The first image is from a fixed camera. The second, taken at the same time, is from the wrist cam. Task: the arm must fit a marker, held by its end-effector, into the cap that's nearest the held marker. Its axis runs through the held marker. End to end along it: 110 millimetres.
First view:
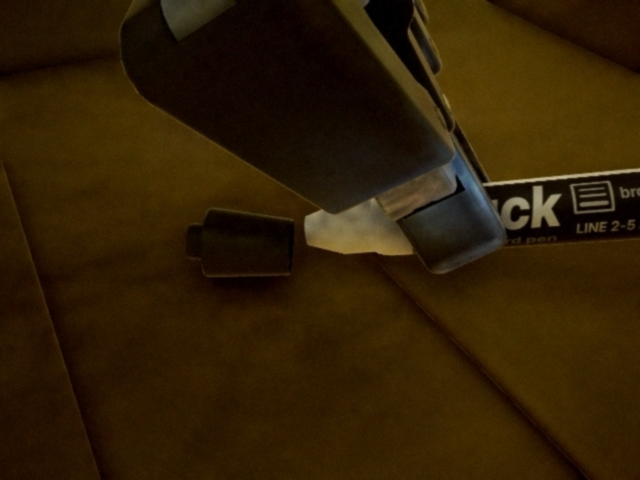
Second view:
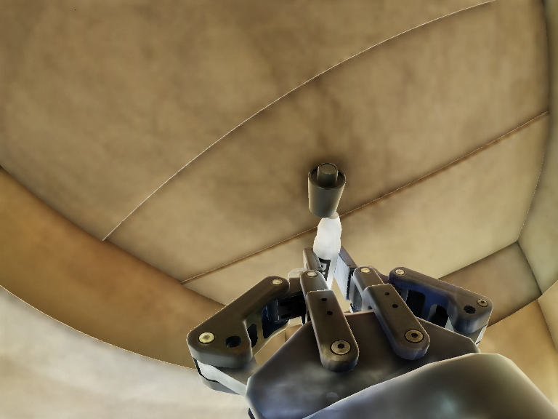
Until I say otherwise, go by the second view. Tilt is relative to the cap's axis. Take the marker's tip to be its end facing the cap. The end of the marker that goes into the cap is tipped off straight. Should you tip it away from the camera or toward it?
toward
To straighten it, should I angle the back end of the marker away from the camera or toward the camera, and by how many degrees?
Away from the camera, 10 degrees
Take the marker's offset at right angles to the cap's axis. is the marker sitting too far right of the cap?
yes
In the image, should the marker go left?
Yes
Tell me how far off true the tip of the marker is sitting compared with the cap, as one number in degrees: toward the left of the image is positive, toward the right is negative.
2°
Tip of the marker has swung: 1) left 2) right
1
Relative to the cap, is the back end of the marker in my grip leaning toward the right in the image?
Yes
